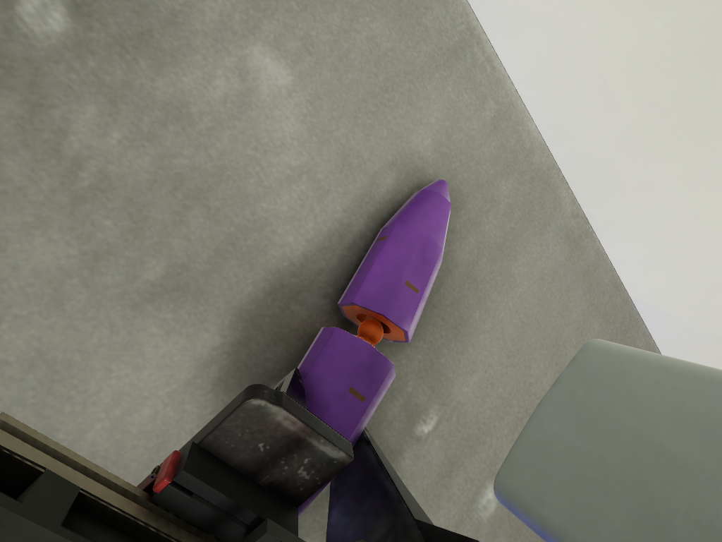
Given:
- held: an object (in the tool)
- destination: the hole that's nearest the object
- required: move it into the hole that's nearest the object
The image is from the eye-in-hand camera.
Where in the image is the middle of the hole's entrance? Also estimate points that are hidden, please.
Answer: x=373, y=323
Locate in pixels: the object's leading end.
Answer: x=376, y=321
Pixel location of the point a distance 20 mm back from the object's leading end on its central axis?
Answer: x=353, y=361
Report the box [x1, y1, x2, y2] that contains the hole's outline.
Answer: [356, 313, 390, 332]
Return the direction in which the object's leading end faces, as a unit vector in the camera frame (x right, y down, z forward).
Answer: [0.51, -0.77, 0.40]
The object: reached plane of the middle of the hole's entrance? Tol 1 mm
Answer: yes
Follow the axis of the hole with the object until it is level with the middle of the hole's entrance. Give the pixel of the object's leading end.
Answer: x=377, y=320
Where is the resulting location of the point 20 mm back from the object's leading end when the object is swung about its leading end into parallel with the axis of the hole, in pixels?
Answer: x=356, y=363
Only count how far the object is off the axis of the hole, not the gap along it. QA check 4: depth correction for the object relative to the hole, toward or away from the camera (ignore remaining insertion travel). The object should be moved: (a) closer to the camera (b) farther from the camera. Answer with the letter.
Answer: b
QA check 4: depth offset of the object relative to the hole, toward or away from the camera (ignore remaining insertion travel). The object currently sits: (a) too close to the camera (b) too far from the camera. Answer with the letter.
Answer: a
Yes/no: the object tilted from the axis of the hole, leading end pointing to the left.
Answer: no
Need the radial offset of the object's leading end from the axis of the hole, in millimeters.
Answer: 6.9
